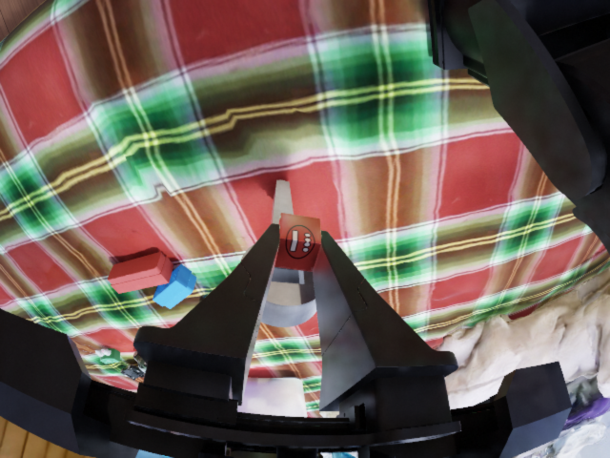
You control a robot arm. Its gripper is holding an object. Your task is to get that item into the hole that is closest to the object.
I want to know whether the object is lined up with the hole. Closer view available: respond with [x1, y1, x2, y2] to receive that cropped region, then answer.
[230, 200, 350, 320]
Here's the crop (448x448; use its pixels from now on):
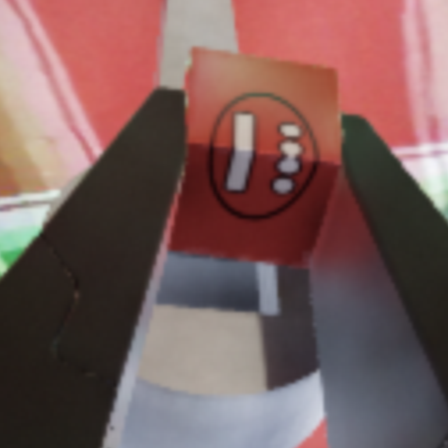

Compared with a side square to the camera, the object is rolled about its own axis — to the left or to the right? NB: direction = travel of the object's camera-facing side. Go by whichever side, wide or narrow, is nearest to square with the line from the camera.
Right

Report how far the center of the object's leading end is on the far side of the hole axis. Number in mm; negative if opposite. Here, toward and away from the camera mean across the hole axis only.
-4.1

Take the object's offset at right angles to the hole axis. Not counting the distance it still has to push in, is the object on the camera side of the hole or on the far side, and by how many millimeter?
On the camera side, 4.1 mm.
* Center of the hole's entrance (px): x=207, y=256
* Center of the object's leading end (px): x=237, y=210
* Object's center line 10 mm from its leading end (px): x=252, y=149
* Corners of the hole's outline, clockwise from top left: x=139, y=201, x=270, y=214, x=279, y=314, x=137, y=303
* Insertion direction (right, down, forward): [-0.20, 0.74, 0.64]
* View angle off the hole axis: 42 deg
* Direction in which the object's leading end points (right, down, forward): [-0.20, 0.75, 0.63]
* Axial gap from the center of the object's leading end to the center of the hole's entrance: 14.1 mm
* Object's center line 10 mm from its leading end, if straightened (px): x=252, y=150
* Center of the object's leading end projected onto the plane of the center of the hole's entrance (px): x=219, y=284
